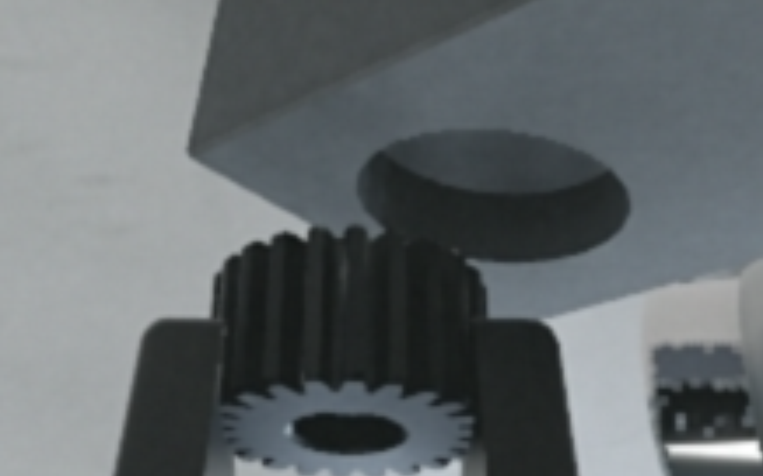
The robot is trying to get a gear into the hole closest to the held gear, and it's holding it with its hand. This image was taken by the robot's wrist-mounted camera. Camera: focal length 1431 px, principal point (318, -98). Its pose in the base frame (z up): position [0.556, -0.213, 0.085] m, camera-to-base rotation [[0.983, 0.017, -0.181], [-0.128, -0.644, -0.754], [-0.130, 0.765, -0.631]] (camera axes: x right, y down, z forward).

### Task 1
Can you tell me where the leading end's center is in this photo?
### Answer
(349, 285)
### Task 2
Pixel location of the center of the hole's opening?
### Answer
(491, 200)
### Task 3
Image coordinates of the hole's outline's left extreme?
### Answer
(355, 185)
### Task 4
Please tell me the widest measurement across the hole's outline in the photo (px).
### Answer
275
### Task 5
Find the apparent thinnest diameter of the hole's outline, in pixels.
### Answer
132
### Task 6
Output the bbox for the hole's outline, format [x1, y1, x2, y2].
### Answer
[356, 129, 630, 262]
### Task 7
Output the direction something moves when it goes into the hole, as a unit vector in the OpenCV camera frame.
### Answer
[0.13, -0.76, 0.63]
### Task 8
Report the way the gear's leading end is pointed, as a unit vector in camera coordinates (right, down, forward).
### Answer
[0.03, -0.77, 0.64]
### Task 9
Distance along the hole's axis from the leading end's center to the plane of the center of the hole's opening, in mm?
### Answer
10 mm
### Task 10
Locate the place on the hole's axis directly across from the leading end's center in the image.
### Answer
(484, 316)
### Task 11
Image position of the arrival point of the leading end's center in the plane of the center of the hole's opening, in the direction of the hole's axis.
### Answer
(363, 170)
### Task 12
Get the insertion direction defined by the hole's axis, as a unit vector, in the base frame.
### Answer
[0.00, 0.00, -1.00]
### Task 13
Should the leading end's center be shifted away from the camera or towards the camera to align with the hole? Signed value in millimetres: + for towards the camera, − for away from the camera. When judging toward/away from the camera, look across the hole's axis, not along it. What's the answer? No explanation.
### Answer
-3
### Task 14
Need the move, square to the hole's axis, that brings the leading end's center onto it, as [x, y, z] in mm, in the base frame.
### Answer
[10.6, -4.1, 0.0]
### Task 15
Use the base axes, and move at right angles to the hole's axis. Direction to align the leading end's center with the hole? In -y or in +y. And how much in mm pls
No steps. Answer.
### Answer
4 mm -y
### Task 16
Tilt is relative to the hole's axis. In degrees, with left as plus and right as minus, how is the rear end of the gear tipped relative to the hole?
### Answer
-6°
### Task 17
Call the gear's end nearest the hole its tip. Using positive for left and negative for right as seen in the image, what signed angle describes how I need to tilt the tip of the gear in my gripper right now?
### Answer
-6°
